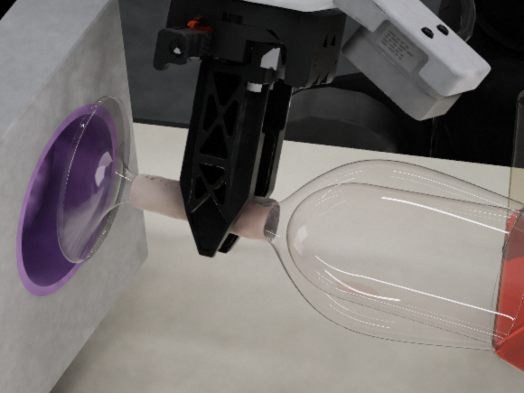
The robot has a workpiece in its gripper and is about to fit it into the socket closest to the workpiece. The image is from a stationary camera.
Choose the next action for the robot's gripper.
Tilt the workpiece's tail end 5° down in the image and 4° towards the camera, pivoting on its leading end. Move the workpiece 11.0 mm down in the image and 4.3 mm towards the camera. Then slide it straight in.

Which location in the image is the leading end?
(91, 179)

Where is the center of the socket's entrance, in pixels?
(68, 200)

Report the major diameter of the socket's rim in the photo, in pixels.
180

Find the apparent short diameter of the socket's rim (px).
74

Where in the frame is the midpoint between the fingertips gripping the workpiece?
(213, 253)

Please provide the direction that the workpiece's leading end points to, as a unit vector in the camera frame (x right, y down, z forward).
[-0.92, -0.23, 0.33]

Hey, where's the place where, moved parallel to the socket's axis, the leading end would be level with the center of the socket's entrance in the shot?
(80, 175)
